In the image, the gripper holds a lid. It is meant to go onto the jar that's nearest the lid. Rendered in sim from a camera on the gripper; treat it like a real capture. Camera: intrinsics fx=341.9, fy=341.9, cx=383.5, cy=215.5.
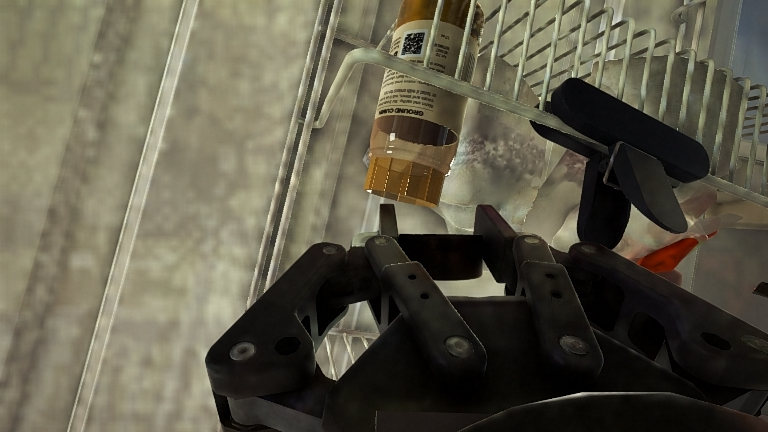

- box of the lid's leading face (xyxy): [390, 233, 482, 235]
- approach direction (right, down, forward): [0.22, -0.97, 0.04]
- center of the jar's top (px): (401, 198)
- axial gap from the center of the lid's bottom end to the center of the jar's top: 13.7 mm
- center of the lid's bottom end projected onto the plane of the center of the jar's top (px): (441, 207)
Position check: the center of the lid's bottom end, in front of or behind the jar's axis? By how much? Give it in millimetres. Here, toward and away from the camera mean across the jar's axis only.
Can't tell exactly from this view: somewhere between 18.0 mm in front and 0.0 mm. A closer look or another angle would help.
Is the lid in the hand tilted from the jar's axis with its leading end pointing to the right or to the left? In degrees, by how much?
left, 12°
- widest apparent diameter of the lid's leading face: 92 px
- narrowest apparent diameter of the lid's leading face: 1 px
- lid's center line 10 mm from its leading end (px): (435, 254)
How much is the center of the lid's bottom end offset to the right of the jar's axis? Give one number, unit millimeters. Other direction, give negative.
20.6
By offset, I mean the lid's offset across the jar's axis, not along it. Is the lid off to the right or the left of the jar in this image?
The right
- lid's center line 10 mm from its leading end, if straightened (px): (431, 254)
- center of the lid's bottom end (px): (435, 234)
